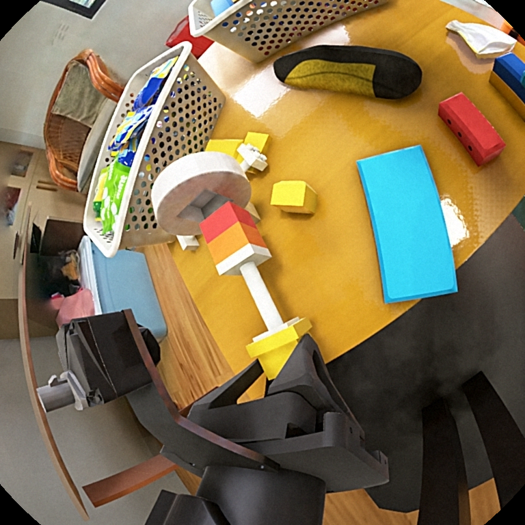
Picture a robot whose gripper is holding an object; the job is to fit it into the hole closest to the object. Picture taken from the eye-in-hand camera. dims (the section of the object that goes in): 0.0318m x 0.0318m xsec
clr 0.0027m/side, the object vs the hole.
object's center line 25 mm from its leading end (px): (236, 242)
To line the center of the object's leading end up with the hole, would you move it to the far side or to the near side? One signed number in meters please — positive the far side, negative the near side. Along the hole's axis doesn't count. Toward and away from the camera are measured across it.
-0.0023
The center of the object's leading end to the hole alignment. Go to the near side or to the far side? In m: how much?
0.0023 m to the near side
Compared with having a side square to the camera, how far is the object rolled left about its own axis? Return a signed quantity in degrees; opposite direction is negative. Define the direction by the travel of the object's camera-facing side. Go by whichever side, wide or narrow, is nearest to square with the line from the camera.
24
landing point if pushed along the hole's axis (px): (219, 204)
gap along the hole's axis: 0.0148 m
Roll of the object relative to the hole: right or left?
right
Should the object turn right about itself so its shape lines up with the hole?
no
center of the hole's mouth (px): (205, 208)
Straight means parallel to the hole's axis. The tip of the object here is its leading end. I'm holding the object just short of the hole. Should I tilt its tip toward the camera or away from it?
Away from the camera.
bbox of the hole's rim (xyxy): [175, 188, 234, 224]
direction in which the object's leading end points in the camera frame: [-0.43, -0.87, 0.26]
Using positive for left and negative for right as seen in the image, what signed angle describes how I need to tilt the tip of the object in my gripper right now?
-2°
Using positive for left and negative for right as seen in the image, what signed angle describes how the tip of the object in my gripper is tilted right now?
2°
